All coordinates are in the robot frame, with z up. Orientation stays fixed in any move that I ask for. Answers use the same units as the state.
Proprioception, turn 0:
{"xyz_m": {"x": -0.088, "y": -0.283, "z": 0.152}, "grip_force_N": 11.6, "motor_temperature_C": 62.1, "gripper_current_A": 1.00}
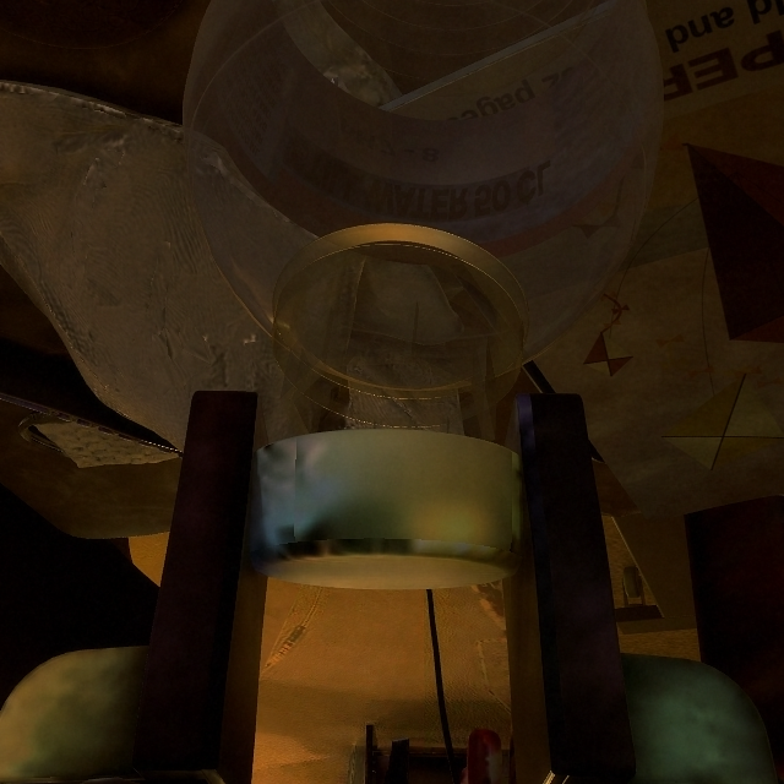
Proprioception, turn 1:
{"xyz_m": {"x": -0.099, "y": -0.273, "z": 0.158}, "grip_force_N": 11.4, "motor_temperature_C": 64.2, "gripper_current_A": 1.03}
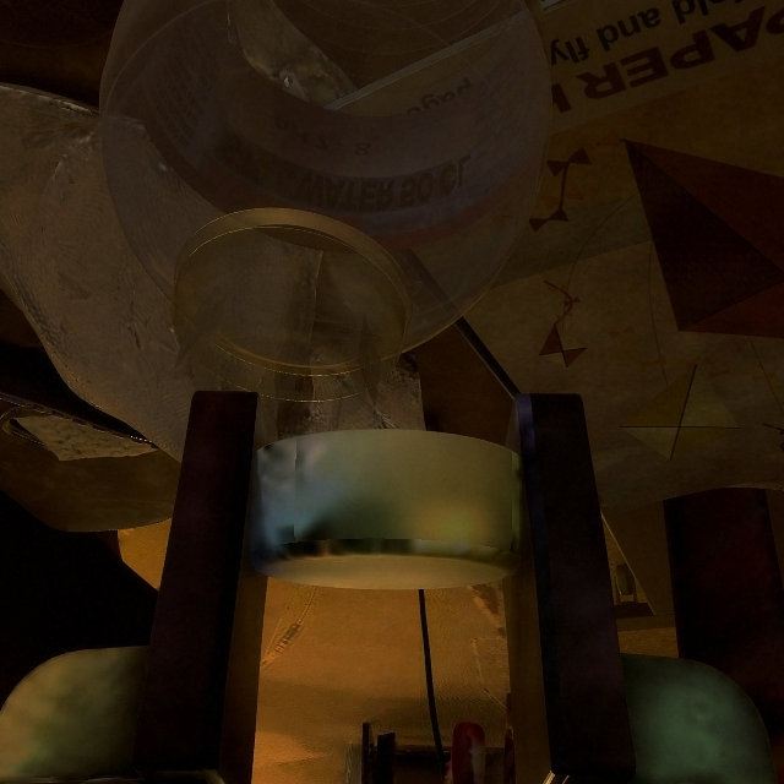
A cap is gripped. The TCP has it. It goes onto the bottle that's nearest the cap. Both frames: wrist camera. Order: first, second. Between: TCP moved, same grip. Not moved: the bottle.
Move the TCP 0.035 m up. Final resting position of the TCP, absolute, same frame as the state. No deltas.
{"x": -0.099, "y": -0.273, "z": 0.193}

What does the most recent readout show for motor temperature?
64.2 C

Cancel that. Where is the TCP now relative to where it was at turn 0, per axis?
{"x": -0.011, "y": 0.010, "z": 0.006}
